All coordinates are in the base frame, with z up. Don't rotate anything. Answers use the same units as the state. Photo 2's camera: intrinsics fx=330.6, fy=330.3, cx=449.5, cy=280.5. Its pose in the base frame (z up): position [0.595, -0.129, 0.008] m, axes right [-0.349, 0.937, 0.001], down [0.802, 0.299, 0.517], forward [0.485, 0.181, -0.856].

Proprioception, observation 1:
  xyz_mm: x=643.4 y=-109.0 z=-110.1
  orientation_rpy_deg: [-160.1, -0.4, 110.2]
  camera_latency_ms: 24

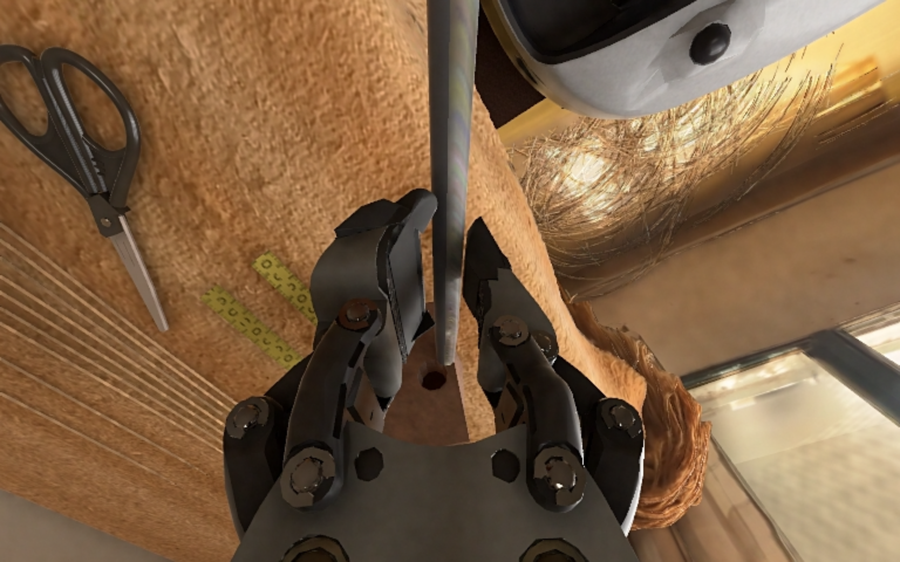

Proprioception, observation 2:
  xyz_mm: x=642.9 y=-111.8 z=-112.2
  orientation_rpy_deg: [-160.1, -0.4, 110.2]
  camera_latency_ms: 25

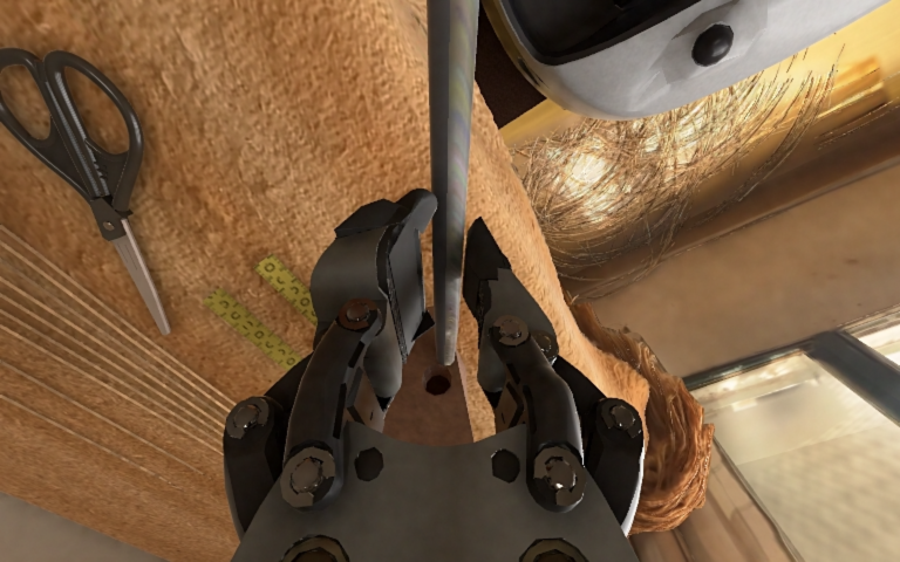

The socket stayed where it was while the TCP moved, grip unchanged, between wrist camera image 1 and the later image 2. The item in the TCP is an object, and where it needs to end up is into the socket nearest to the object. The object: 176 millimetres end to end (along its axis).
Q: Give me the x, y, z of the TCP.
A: x=642.9 y=-111.8 z=-112.2
